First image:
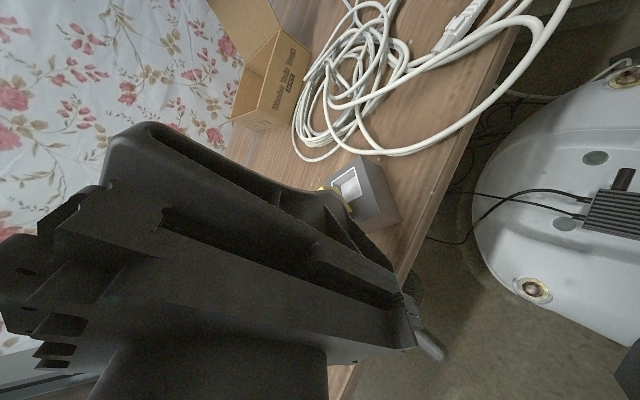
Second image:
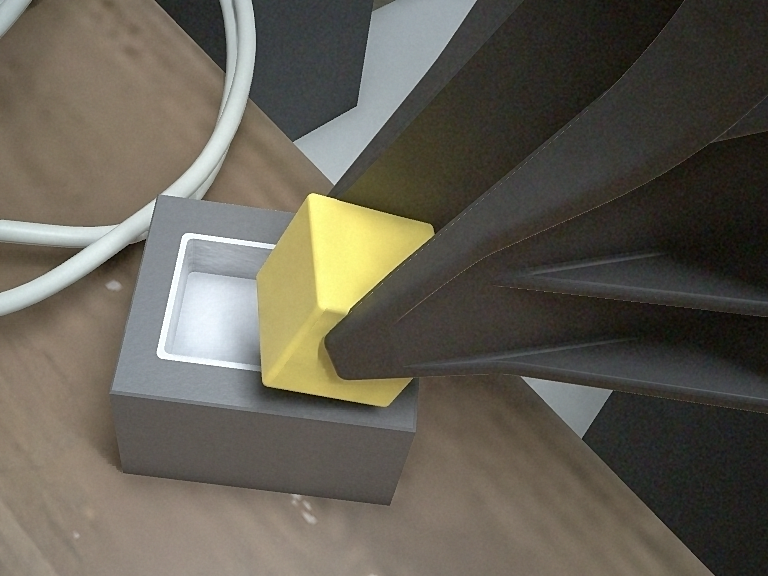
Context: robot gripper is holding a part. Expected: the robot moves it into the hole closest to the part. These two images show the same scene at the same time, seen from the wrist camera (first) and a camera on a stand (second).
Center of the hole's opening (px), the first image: x=345, y=188
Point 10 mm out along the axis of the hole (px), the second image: x=246, y=274
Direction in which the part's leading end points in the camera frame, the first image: [0.53, -0.03, 0.85]
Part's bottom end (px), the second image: x=320, y=342
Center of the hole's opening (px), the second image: x=244, y=302
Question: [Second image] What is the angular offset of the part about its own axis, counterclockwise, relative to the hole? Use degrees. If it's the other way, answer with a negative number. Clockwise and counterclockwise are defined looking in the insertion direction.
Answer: 9
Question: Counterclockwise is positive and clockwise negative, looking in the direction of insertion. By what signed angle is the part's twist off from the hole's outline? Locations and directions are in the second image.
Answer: +9°
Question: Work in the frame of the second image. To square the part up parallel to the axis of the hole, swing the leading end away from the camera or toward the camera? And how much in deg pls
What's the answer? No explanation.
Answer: Away, 8°
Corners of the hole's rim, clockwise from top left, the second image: x=188, y=237, x=320, y=255, x=305, y=371, x=162, y=353
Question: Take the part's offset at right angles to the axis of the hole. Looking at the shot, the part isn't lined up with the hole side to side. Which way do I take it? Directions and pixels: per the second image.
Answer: Left
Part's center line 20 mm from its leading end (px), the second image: x=368, y=278
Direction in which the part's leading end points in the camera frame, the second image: [-0.46, 0.58, 0.67]
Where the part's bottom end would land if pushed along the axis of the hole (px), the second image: x=316, y=361
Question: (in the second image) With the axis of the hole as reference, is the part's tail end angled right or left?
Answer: Right
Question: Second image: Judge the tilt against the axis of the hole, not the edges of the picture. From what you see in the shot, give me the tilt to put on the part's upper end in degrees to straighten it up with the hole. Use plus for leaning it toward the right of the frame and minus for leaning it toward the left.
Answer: -20°
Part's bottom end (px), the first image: x=334, y=206
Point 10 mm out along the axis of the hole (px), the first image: x=337, y=185
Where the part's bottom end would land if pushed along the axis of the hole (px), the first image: x=339, y=208
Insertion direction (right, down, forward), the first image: [0.74, 0.21, 0.64]
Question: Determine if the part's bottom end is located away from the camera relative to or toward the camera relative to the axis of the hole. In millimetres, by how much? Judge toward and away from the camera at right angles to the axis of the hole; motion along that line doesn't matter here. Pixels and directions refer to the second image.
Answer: Toward, 11.7 mm
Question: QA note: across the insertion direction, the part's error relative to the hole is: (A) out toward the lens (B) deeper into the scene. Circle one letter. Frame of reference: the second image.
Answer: A
